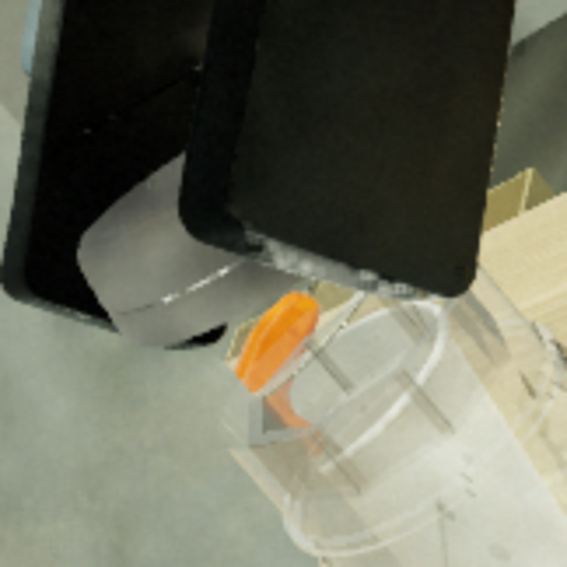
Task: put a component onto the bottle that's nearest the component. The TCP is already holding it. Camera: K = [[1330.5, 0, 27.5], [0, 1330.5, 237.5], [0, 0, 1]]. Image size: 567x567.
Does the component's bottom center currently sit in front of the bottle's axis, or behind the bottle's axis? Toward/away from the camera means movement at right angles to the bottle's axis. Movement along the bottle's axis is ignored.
behind

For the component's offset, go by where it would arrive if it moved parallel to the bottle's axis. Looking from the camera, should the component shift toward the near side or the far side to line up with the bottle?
Near side
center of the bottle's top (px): (347, 353)
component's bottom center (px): (261, 259)
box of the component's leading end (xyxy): [127, 171, 404, 350]
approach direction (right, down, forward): [0.65, 0.75, 0.10]
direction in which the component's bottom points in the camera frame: [0.55, 0.83, 0.12]

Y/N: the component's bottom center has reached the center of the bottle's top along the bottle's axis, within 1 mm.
no
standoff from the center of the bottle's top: 8 mm
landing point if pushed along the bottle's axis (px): (322, 331)
